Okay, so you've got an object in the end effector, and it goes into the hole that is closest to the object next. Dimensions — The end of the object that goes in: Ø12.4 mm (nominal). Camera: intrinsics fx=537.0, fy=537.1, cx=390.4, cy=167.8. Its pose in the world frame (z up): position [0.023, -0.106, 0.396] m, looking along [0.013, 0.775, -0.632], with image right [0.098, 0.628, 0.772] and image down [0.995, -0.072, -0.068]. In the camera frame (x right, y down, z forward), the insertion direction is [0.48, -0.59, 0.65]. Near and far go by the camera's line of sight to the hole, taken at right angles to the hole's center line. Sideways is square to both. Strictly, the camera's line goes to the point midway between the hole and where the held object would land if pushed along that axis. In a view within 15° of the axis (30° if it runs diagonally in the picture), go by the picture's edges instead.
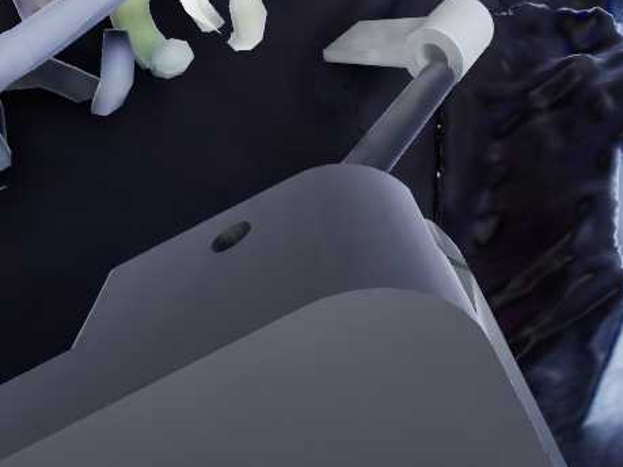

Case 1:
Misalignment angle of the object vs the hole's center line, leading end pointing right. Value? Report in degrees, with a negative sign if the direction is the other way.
-1.2
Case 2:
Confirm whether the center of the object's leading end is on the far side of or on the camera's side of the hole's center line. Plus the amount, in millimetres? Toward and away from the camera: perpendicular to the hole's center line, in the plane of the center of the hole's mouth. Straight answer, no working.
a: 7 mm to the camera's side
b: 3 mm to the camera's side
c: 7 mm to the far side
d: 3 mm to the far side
a
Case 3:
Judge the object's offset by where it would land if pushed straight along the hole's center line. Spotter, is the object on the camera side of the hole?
Yes
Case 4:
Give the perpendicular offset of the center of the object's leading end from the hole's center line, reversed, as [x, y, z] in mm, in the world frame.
[-1.4, -0.9, -9.1]
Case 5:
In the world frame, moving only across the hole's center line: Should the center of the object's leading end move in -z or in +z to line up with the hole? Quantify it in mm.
-z, 9 mm
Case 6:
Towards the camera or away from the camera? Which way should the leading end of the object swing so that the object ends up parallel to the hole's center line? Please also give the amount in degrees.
Away, 0.2°
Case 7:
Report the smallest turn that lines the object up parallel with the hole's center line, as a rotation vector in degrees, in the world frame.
[0, 0, -1]
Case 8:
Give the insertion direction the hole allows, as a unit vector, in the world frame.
[-0.54, 0.84, 0.00]
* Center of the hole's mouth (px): (432, 59)
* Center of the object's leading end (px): (439, 76)
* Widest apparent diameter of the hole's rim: 35 px
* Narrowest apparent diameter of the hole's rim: 28 px
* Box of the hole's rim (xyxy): [416, 43, 448, 75]
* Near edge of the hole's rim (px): (441, 48)
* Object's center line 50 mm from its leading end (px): (369, 162)
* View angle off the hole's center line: 38.2°
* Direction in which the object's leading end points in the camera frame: [0.46, -0.61, 0.64]
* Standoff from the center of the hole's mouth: 13 mm
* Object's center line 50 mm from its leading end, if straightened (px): (366, 159)
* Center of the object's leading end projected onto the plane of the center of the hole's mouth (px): (454, 58)
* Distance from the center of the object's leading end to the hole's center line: 9 mm
